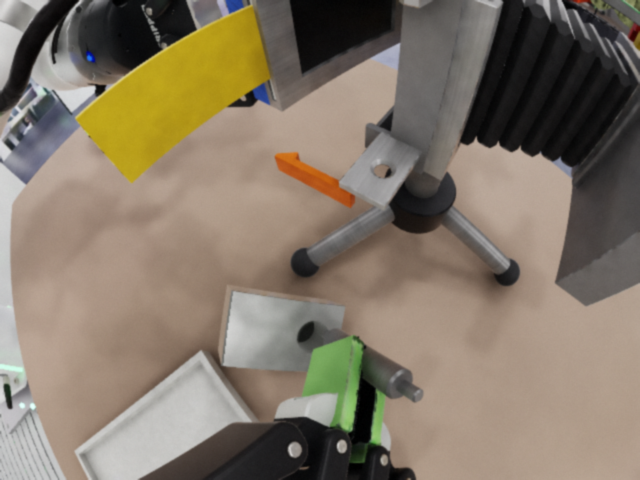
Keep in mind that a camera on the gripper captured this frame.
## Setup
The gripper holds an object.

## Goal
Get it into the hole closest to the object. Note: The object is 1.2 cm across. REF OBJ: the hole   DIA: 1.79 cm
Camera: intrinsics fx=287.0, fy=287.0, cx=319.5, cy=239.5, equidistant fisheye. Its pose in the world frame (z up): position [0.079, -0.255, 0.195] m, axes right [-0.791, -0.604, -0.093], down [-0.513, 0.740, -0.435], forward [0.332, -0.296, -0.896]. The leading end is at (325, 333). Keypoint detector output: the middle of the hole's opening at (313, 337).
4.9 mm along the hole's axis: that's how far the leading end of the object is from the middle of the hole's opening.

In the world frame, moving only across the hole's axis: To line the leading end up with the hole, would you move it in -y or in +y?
+y
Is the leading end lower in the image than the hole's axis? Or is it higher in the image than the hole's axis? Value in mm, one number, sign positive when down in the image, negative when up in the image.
-3.0
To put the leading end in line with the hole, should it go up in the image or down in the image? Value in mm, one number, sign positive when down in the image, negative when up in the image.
3.0
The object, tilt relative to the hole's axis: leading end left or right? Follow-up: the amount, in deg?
left, 1.8°
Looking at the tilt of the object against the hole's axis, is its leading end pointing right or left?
left
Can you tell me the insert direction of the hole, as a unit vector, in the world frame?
[0.59, 0.00, -0.81]
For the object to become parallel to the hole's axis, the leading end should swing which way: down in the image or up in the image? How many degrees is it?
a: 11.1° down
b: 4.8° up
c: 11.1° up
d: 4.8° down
d
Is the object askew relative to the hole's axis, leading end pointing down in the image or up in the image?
up
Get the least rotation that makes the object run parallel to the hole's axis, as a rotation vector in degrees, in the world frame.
[2, 5, 1]
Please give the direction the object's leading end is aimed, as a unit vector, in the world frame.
[0.65, -0.04, -0.76]
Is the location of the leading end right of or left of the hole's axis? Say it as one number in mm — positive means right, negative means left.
4.6
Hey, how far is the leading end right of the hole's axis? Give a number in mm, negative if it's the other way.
4.6
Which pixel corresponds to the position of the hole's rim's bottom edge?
(313, 353)
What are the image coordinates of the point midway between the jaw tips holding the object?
(349, 357)
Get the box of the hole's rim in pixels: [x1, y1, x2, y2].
[297, 320, 329, 353]
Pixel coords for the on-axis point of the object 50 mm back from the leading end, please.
(384, 374)
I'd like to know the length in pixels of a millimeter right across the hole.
1.8
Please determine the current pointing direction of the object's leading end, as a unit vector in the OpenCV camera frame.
[-0.42, -0.04, 0.91]
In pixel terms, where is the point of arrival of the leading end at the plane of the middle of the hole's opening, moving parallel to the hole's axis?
(321, 330)
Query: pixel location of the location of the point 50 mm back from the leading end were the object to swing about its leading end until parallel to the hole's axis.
(382, 365)
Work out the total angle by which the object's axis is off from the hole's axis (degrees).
5.2°
